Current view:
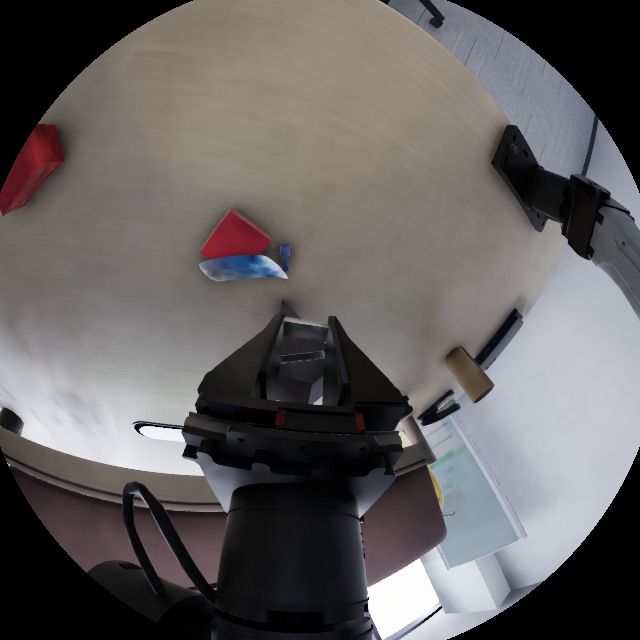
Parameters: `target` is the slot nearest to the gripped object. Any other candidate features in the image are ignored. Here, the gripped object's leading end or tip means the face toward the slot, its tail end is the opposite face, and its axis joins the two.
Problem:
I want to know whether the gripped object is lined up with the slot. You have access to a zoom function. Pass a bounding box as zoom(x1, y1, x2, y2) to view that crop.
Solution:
zoom(250, 290, 350, 390)
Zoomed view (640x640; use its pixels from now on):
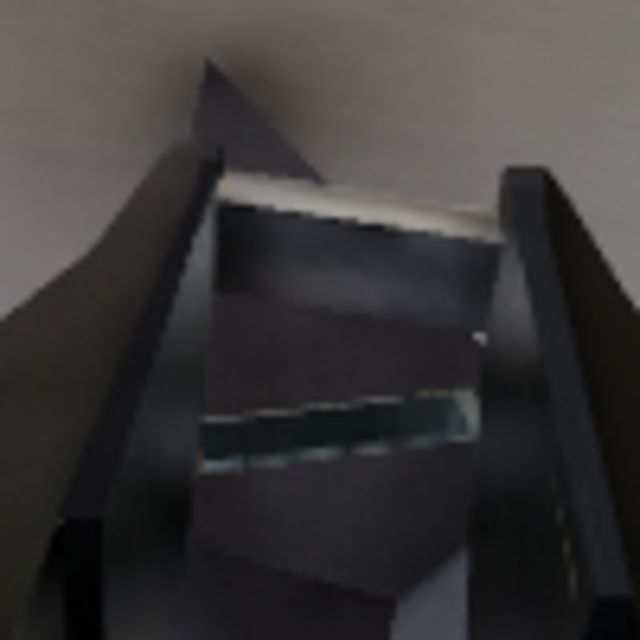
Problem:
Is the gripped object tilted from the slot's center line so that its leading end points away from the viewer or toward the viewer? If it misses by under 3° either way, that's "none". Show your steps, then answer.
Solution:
If it were straight, the gripped object would be seen about 49° from end-on
It's seen about 56° from end-on
Its tail end leans 56 - 49 = 7° away from the viewer, so its leading end points toward the viewer
Answer: toward
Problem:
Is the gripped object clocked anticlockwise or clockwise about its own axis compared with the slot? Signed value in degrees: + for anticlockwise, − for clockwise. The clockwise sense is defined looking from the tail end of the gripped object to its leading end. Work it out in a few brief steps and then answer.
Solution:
Across its leading end, its midline runs from (212, 274) to (496, 318)
Matched to the slot, that would run from (212, 306) to (487, 287)
So it's rolled about 22° clockwise
Answer: -22
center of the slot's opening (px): (334, 430)
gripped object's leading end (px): (353, 296)
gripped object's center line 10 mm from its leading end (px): (364, 215)
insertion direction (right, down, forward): [-0.14, 0.79, 0.60]
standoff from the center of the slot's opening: 20.3 mm
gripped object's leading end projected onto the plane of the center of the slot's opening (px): (335, 430)
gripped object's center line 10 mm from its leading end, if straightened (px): (363, 222)
